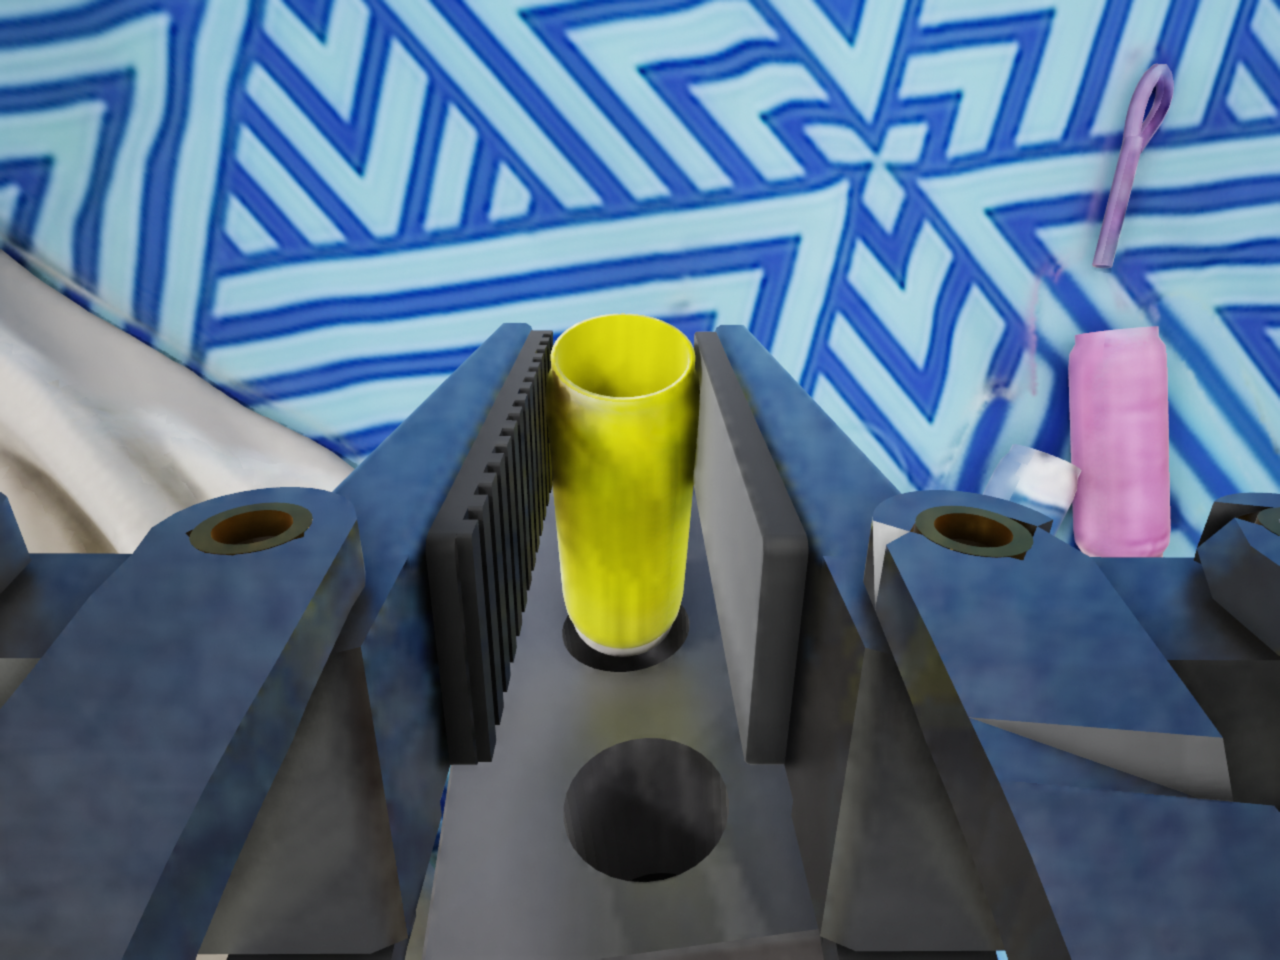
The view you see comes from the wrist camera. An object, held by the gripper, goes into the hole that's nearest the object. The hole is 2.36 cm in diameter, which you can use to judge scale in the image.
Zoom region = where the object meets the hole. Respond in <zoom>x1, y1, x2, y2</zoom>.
<zoom>390, 160, 970, 740</zoom>
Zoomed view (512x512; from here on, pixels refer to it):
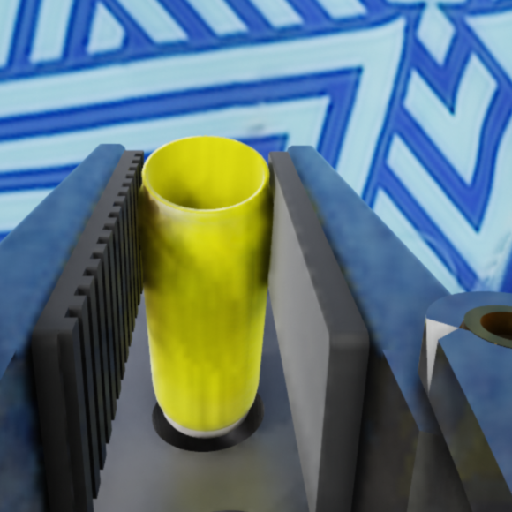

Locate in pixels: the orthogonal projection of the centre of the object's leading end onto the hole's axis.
(206, 392)

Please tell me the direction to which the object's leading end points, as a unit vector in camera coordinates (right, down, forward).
[-0.02, 0.69, 0.72]

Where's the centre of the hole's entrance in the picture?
(208, 411)

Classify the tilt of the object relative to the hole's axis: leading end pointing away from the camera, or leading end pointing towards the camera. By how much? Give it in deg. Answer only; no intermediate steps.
away, 16.6 degrees

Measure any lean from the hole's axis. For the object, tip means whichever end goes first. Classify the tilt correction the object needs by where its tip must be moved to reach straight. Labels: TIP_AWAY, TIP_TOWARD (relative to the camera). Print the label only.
TIP_TOWARD

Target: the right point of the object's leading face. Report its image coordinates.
(250, 395)

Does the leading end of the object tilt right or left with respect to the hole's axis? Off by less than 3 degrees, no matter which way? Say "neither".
left

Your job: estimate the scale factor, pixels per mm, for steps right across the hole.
4.8

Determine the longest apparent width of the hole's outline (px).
113 px

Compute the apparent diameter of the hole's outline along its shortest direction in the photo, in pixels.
74 px

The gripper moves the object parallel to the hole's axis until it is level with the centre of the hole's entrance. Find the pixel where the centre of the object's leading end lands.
(207, 417)

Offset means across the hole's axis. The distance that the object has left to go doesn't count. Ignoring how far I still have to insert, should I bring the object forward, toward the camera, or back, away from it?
I should bring it back.

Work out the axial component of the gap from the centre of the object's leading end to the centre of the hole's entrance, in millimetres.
5 mm

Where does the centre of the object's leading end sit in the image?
(205, 399)
